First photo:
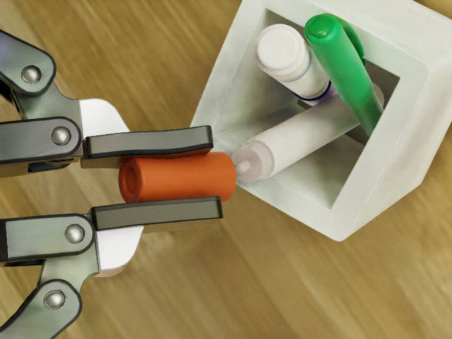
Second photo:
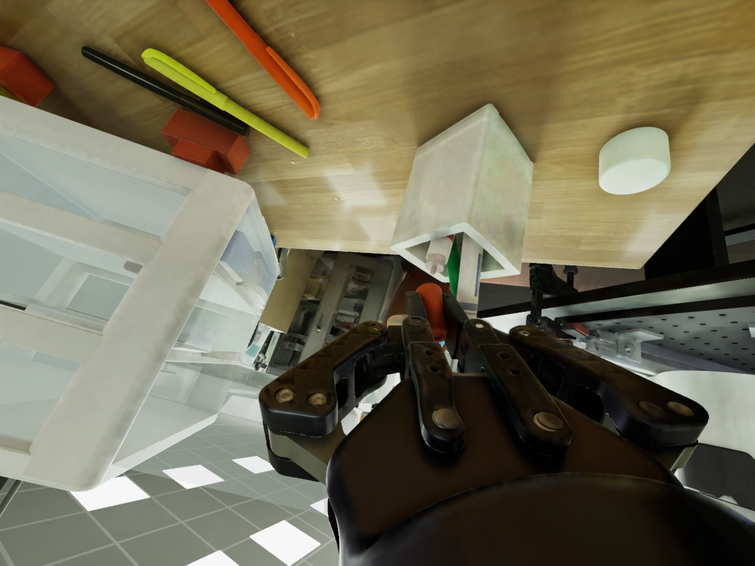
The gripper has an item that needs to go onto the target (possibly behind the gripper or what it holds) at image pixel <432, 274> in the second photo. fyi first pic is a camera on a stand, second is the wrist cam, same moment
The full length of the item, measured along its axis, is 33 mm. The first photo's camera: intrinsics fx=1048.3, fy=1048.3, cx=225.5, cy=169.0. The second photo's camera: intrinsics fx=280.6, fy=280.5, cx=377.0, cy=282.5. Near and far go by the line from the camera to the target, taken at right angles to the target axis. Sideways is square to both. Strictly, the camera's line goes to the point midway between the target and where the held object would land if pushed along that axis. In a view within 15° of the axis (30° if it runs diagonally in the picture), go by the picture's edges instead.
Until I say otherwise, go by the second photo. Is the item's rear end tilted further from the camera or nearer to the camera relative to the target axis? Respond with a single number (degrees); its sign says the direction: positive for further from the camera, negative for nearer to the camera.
-27
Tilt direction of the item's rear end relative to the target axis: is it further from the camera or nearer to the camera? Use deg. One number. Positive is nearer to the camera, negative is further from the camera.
27
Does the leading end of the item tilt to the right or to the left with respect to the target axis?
left
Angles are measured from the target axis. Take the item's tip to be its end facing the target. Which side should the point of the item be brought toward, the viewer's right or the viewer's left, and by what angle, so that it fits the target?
The viewer's right, 15°
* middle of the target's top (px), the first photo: (238, 169)
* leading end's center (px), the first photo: (221, 176)
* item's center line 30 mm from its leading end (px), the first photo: (138, 180)
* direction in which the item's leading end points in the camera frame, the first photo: [0.82, -0.03, 0.57]
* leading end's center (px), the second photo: (428, 292)
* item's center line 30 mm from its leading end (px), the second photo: (434, 331)
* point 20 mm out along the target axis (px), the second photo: (425, 303)
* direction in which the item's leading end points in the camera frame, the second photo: [0.02, -0.68, 0.73]
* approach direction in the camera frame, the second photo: [0.27, -0.91, 0.32]
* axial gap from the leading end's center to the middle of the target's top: 12.3 mm
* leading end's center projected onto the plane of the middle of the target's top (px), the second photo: (432, 274)
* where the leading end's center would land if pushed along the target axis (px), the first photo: (238, 169)
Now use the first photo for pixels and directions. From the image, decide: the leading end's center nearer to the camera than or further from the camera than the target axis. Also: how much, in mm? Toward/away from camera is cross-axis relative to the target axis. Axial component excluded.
further, 0.2 mm
